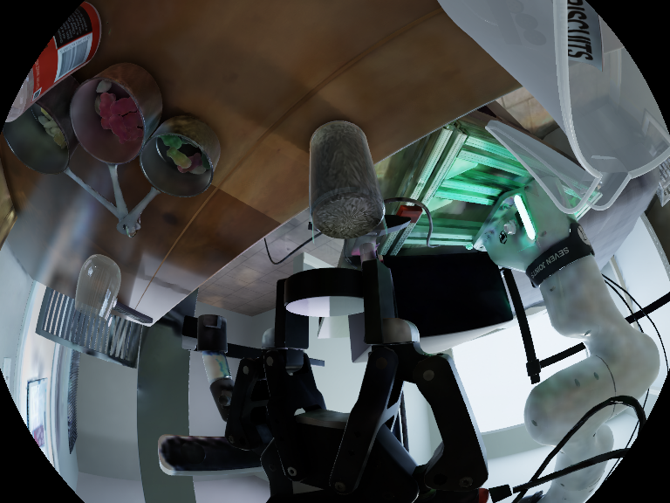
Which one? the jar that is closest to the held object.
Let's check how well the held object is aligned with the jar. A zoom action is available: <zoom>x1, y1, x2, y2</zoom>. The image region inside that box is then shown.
<zoom>250, 160, 440, 350</zoom>
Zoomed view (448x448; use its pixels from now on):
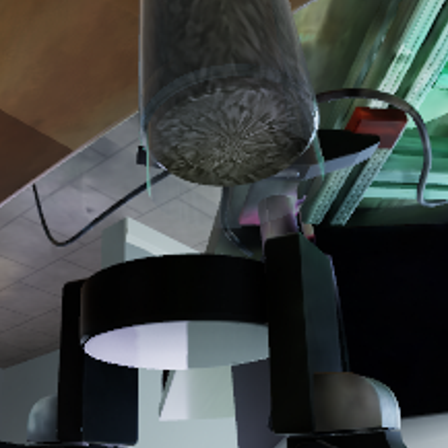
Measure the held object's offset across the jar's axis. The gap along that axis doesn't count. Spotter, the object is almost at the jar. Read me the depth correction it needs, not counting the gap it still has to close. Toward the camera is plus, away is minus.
+6 mm
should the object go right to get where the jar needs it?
yes
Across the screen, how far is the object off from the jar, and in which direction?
13 mm to the left
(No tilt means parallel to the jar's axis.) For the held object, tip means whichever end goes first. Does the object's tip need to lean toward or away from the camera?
It needs to lean away from the camera.
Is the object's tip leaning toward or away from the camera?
It's leaning toward the camera.
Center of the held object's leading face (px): (186, 293)
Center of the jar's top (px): (231, 141)
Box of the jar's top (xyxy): [151, 86, 310, 186]
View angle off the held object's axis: 71 degrees
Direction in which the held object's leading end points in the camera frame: [-0.04, -0.89, 0.45]
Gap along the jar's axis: 35 mm
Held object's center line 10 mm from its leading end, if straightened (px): (189, 336)
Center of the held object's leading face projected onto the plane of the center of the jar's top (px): (179, 162)
